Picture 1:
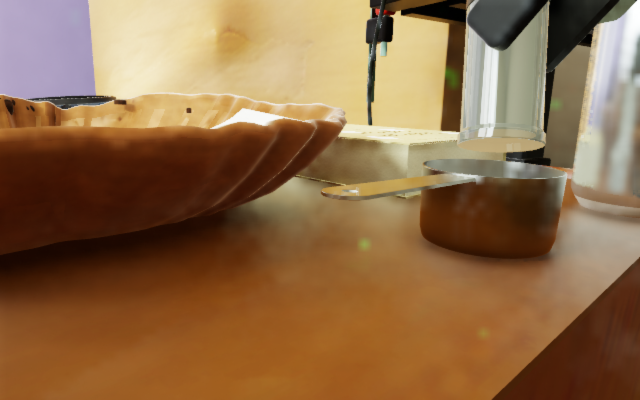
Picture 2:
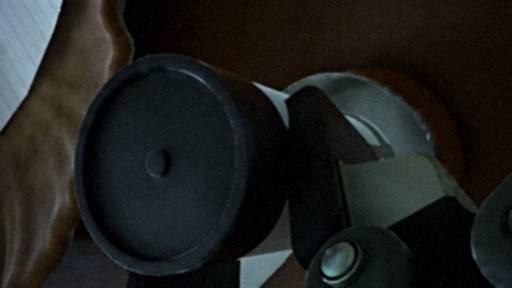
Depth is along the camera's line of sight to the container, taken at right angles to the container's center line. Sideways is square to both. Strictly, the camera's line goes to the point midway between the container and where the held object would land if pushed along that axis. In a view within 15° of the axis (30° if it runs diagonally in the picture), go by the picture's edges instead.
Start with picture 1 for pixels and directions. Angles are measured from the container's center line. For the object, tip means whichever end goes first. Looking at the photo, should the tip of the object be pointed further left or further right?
It should be pointed further left.

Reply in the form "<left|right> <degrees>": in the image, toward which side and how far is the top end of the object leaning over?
left 3

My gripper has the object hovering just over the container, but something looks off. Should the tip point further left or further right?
Further left.

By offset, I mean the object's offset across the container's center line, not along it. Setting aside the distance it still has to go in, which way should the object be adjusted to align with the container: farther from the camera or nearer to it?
Nearer

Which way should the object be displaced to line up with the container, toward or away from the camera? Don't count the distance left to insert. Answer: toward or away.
toward

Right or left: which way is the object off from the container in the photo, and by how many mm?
Right, 2 mm

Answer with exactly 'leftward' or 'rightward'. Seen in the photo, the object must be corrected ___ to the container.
leftward

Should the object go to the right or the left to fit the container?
It should go to the left.

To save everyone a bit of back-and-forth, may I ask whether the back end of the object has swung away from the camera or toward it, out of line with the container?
Away
